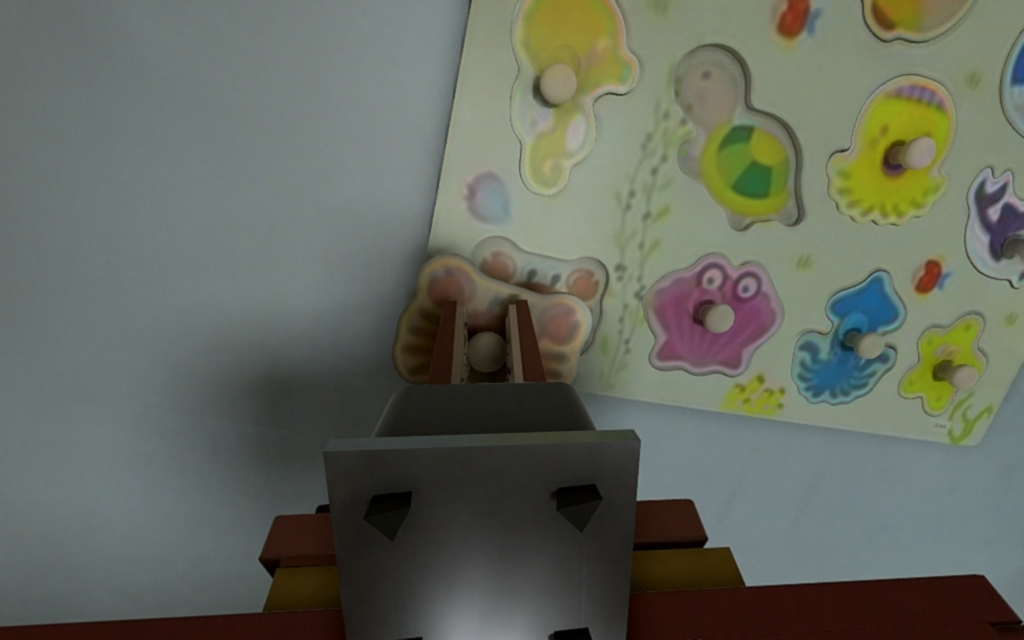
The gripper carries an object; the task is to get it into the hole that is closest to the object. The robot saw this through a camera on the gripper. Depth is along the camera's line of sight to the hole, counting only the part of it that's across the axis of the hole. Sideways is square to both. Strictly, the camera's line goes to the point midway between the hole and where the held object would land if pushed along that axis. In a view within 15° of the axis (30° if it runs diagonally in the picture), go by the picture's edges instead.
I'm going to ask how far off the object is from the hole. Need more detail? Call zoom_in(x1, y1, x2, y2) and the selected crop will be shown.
zoom_in(240, 0, 730, 490)
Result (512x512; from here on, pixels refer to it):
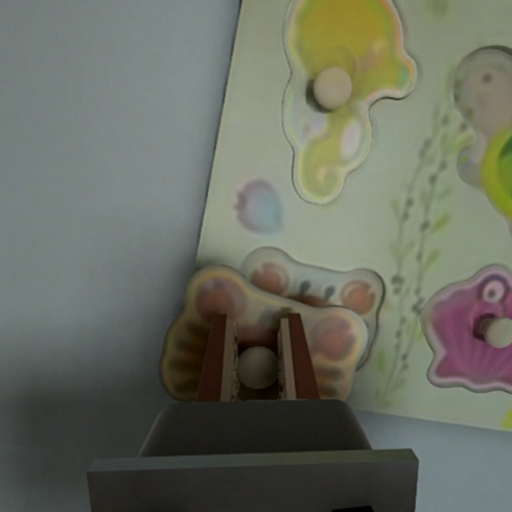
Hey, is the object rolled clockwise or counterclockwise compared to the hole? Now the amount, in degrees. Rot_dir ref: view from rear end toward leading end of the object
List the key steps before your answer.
Across its leading end, its midline runs from (170, 321) to (352, 382)
Matched to the hole, that would run from (168, 330) to (355, 374)
So it's rolled about 6° clockwise
So: 6° clockwise
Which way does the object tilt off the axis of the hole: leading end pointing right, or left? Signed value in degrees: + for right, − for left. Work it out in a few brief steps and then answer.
Leading end at (264, 353)
10 mm back along its center line: (265, 362)
If it were straight, that would be at (268, 363)
The difference has a component of 2.1 px left
At about 3.46 px/mm, that's 2.1 / 3.46 = 0.6 mm
Its rear end leans asin(0.6 / 10) = 3° that way, so its leading end points right
So: 3
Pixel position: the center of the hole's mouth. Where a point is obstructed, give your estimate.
(307, 315)
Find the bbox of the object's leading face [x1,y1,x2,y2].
[161, 265, 364, 433]
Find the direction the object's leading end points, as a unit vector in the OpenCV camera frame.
[-0.06, -0.24, 0.97]
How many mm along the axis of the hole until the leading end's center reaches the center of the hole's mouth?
31.0 mm
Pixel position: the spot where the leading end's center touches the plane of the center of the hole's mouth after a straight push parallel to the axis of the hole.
(255, 327)
